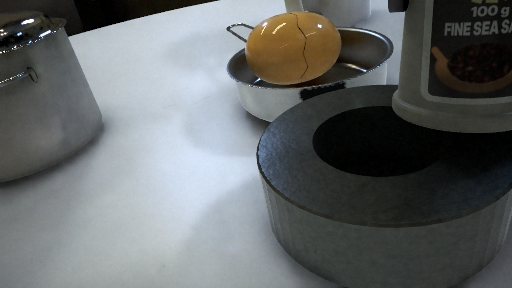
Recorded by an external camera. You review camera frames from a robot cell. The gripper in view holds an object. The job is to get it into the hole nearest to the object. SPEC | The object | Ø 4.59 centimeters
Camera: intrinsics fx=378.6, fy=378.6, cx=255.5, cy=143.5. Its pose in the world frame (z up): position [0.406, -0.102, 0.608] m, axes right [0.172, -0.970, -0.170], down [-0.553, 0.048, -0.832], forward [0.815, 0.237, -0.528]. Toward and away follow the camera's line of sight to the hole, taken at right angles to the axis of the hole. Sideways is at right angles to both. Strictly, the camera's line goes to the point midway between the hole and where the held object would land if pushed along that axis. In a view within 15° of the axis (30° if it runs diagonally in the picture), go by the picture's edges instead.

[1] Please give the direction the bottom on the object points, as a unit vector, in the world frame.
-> [-0.16, 0.03, -0.99]
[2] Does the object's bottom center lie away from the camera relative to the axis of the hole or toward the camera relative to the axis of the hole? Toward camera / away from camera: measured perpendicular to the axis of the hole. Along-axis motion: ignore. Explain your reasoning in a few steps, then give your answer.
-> Bottom at (461, 109), hole at (376, 136)
Gap along the axis ≈ 5.6 mm
Pushed straight in, it lands at (459, 122)
Its miss has a component of 17.2 px away from the camera
Scale that way ≈ 1.45 px/mm
Offset = 17.2 / 1.45 = 11.9 mm
Final answer: Away
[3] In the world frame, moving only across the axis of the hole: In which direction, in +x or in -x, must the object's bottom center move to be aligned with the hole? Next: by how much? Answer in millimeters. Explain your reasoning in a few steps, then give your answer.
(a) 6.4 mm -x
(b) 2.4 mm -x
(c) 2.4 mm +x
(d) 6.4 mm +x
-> Move right ≈ -27.1 mm, along [-0.19, -0.98, 0.00]
Move away from the camera ≈ -11.8 mm, along [0.98, -0.19, 0.00]
x: -27.1 × -0.19 + -11.8 × 0.98 = -6.4 mm
Final answer: a
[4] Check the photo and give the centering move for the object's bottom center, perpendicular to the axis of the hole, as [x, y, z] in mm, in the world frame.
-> [-6.4, 28.9, 0.0]
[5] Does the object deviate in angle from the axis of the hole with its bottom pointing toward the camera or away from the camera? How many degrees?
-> Toward, 9 degrees
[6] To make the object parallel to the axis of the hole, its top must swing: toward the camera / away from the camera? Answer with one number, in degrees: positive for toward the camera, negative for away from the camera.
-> 9
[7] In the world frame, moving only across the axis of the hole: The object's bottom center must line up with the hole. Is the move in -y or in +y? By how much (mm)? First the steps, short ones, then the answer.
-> Move right ≈ -27.1 mm, along [-0.19, -0.98, 0.00]
Move away from the camera ≈ -11.8 mm, along [0.98, -0.19, 0.00]
y: -27.1 × -0.98 + -11.8 × -0.19 = 28.8 mm
Final answer: +y, 28.8 mm
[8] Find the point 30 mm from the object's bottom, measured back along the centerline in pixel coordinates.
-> (471, 20)
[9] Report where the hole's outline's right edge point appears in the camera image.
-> (448, 140)
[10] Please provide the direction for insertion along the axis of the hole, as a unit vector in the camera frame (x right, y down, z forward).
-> [0.17, 0.83, 0.53]
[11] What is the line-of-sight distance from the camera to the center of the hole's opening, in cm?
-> 14.4 cm
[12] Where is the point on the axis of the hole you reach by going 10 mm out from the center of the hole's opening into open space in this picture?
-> (376, 112)
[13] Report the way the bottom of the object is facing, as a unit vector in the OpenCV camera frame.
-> [0.11, 0.91, 0.40]
